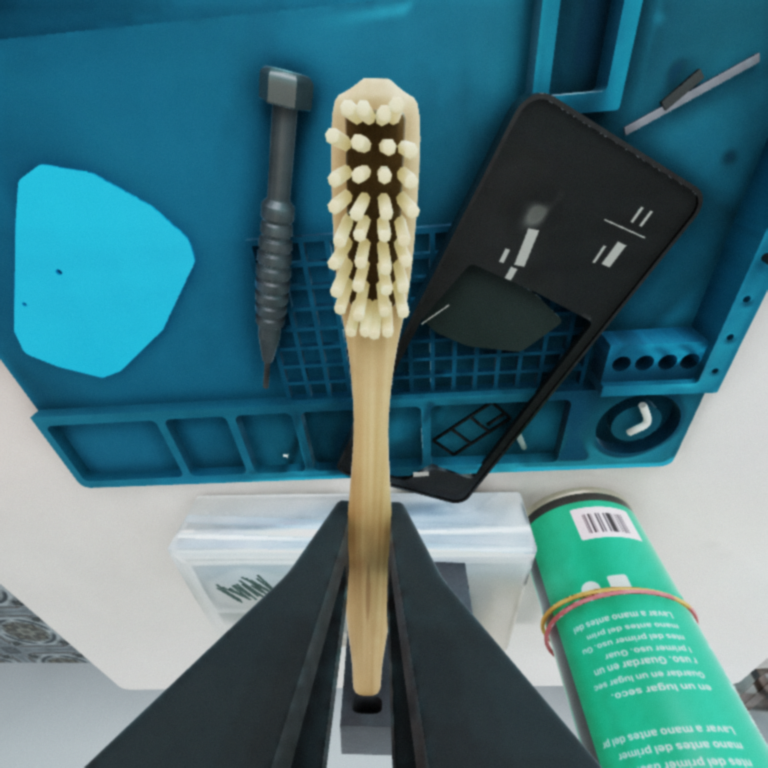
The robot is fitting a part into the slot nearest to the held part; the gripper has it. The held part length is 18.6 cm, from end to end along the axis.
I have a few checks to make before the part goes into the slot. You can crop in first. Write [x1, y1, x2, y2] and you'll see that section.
[320, 630, 420, 730]
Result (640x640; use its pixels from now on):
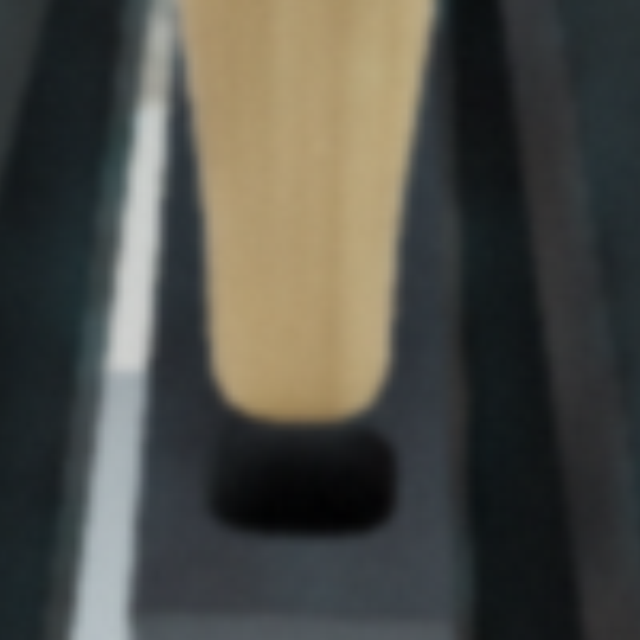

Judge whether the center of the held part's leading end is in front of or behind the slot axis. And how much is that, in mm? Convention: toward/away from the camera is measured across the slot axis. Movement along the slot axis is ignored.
2.2 mm behind

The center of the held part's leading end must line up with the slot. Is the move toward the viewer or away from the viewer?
toward

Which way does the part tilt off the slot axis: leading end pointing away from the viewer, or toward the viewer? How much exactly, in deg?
1.0 degrees toward

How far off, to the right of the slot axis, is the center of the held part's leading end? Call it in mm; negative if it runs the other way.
-0.4
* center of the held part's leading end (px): (299, 396)
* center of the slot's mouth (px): (301, 478)
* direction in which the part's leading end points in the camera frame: [-0.03, 0.82, 0.58]
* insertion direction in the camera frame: [-0.05, 0.81, 0.59]
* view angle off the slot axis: 16.2 degrees
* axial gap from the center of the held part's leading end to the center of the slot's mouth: 5.9 mm
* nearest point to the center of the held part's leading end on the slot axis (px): (303, 442)
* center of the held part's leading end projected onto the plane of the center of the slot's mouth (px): (297, 432)
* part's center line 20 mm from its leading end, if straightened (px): (307, 260)
